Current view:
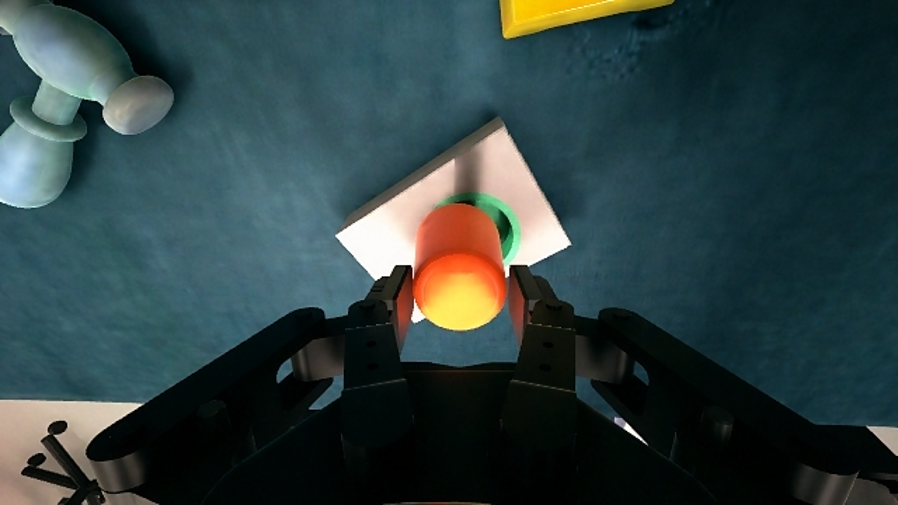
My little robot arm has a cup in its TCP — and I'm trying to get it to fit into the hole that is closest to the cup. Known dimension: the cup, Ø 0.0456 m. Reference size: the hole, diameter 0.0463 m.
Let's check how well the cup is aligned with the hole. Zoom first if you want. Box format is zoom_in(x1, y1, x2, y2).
zoom_in(350, 180, 530, 360)
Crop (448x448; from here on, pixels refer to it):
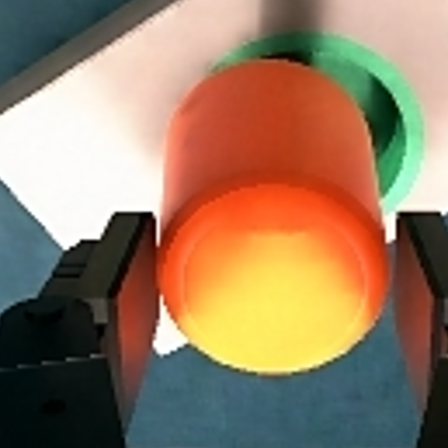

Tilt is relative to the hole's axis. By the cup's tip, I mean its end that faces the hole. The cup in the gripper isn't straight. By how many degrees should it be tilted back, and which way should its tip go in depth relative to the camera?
5°, tip toward the camera

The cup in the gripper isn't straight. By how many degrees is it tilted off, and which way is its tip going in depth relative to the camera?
5°, tip away from the camera

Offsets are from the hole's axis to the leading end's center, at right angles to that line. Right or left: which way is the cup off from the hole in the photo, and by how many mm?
Left, 7.5 mm

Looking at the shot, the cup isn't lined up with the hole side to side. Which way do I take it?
Right
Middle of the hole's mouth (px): x=302, y=146
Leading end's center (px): x=268, y=157
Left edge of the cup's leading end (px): x=165, y=156
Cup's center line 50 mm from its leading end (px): x=265, y=276
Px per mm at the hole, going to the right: 4.5
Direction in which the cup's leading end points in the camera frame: [0.03, -0.43, 0.90]
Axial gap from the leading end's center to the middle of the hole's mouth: 4.6 mm
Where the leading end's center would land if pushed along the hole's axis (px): x=268, y=147
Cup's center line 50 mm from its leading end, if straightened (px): x=261, y=296
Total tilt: 5 degrees
